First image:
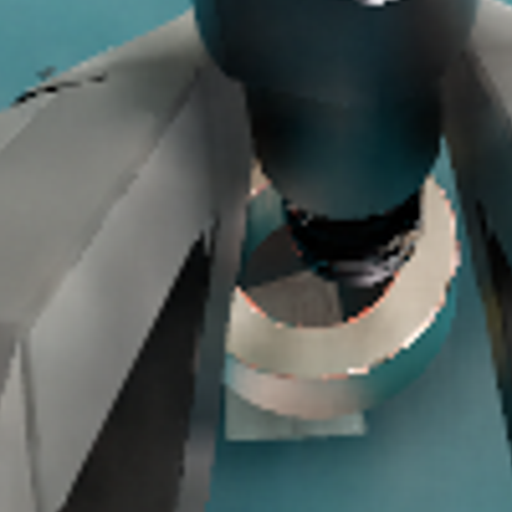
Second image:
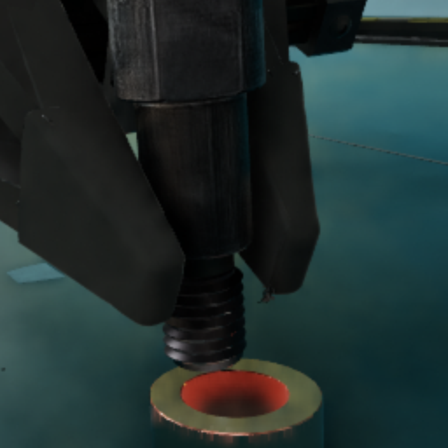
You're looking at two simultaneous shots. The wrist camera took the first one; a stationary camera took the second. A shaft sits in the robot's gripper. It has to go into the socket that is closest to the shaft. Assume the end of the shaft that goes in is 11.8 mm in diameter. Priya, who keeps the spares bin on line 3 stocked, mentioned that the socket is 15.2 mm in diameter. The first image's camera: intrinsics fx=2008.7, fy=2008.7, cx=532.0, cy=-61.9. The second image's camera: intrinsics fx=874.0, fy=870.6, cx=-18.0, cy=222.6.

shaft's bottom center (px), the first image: (357, 231)
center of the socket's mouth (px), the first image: (316, 245)
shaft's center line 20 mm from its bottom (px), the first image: (349, 126)
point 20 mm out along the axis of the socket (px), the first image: (301, 145)
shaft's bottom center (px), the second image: (203, 357)
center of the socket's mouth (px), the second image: (233, 392)
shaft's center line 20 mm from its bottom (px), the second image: (195, 229)
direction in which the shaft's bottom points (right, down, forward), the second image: [0.12, 0.96, 0.26]
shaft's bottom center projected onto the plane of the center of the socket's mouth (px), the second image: (205, 393)
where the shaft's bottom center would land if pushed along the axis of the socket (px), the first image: (360, 258)
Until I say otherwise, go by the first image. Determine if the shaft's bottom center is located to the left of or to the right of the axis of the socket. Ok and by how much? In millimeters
right, 4 mm
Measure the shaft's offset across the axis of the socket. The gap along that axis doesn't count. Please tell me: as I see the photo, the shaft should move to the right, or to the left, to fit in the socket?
To the left
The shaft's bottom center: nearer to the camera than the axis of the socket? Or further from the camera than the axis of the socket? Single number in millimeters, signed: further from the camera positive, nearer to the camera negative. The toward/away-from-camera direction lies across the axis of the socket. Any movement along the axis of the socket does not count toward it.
-2
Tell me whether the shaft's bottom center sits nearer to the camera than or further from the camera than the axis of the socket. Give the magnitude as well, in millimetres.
nearer, 2 mm
